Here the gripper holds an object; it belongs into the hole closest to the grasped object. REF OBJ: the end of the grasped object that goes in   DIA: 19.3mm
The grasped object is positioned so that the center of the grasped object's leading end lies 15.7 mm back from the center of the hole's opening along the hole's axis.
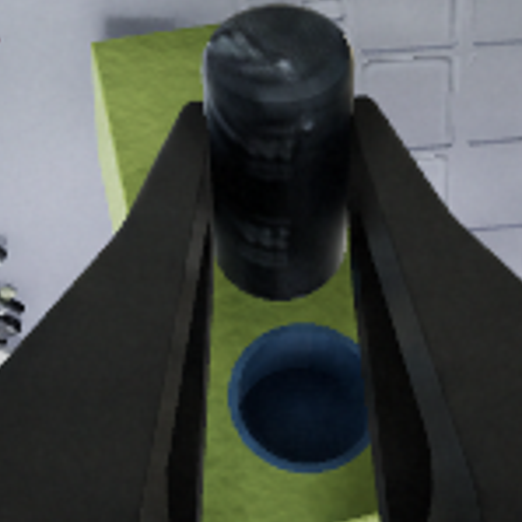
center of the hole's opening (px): [306, 394]
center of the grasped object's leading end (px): [279, 252]
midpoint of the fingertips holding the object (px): [279, 131]
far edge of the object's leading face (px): [288, 201]
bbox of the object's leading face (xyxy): [216, 201, 343, 306]
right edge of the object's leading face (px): [344, 258]
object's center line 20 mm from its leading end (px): [278, 159]
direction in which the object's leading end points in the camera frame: [-0.02, 0.77, 0.63]
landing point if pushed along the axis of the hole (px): [273, 308]
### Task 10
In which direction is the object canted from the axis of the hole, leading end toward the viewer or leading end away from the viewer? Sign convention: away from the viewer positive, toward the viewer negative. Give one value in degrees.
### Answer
-4.4
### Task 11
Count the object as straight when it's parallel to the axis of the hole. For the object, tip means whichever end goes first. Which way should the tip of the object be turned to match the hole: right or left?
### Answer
Left
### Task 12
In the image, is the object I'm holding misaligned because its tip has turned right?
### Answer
Yes
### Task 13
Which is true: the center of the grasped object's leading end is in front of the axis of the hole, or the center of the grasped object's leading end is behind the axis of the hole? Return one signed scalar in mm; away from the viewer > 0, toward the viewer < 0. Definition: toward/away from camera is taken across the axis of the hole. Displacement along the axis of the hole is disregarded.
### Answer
13.2
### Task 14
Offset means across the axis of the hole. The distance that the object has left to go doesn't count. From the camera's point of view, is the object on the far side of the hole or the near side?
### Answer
The far side
